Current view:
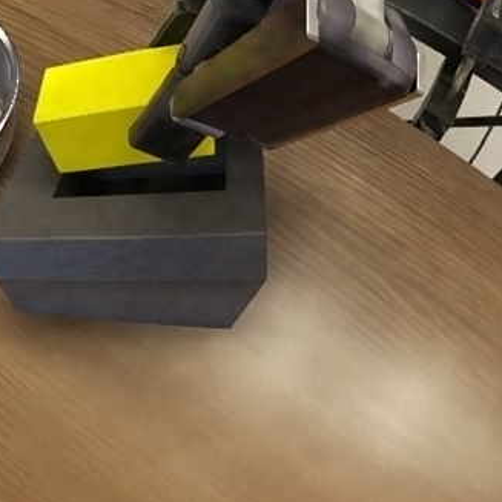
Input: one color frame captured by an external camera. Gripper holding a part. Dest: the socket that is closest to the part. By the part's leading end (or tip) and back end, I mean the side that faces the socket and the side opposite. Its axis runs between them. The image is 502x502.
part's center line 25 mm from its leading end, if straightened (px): [125, 77]
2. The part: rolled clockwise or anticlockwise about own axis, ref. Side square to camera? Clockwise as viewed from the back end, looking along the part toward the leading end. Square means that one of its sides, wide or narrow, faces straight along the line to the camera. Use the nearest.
clockwise
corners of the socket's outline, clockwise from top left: [73, 147], [227, 135], [225, 190], [51, 198]
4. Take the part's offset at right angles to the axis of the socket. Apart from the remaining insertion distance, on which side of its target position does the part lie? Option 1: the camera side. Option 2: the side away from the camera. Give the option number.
2
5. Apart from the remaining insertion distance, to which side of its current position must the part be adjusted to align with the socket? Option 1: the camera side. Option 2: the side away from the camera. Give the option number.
1
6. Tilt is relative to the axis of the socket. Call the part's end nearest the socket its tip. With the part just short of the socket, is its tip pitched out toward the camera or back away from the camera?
Back away from the camera
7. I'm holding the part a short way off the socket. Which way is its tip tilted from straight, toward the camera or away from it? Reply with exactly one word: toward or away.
away
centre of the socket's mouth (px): [142, 166]
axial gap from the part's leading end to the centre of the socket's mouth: 9.9 mm
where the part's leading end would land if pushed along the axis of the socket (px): [142, 158]
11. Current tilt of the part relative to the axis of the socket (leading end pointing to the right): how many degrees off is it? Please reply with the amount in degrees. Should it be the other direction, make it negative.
6
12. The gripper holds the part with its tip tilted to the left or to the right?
The tip is tilted to the right.
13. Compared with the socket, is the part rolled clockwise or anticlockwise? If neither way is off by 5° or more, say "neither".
neither
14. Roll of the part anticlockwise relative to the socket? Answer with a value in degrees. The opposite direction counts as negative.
1
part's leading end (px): [138, 136]
